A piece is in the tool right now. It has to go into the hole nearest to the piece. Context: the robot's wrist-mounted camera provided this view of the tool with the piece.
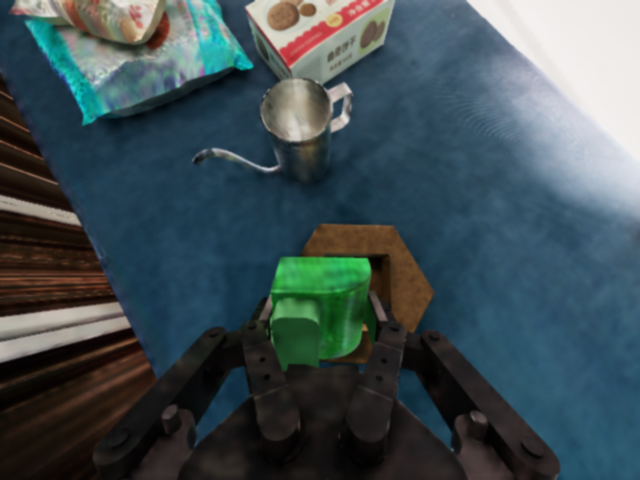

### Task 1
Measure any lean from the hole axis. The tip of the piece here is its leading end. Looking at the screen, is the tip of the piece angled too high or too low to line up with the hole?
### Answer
Too high

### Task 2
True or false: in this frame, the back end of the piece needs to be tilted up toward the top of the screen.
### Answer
True

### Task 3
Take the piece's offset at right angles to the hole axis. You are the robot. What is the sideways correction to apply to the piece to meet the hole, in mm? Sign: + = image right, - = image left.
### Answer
+29.9 mm

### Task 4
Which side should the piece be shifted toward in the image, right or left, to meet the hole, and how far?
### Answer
Right, 29.9 mm
